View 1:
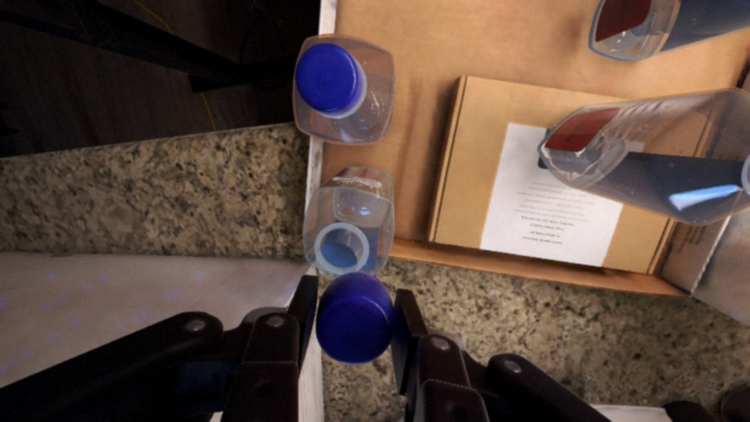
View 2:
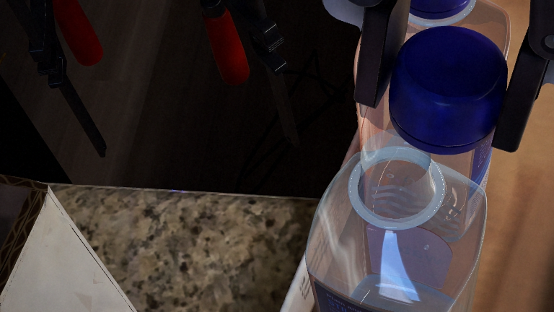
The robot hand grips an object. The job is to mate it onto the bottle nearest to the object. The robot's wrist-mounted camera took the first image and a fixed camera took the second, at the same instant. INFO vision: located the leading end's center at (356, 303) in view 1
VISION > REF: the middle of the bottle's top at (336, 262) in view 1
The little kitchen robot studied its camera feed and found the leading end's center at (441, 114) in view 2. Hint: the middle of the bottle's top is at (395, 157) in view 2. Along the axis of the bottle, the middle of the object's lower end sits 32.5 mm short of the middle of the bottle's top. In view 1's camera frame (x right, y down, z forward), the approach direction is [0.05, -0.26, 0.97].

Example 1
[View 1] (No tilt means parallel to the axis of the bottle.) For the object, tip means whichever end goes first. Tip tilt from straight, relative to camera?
5° away from the camera.

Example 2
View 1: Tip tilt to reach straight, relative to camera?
5° toward the camera.

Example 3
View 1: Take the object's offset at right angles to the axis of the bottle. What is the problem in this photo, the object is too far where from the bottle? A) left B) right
B

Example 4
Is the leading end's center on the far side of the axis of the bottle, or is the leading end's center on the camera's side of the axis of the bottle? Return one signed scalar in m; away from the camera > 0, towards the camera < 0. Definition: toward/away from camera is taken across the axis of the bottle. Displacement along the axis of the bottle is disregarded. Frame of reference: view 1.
0.0001

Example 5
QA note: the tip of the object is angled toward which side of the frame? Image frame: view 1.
Left

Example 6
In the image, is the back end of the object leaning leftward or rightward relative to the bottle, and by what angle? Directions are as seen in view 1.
Rightward, 3°
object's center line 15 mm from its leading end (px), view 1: (355, 322)
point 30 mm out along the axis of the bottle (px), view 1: (324, 290)
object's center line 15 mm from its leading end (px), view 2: (448, 79)
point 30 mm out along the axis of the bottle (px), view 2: (394, 101)
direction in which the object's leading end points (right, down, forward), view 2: [0.04, 0.60, 0.80]
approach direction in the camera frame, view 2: [0.13, 0.55, 0.82]
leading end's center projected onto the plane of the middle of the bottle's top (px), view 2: (437, 175)
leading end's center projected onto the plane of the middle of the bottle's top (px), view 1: (362, 270)

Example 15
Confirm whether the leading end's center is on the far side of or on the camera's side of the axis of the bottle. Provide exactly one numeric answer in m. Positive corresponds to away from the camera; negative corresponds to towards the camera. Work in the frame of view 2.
-0.0065

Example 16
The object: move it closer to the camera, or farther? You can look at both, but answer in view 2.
Farther
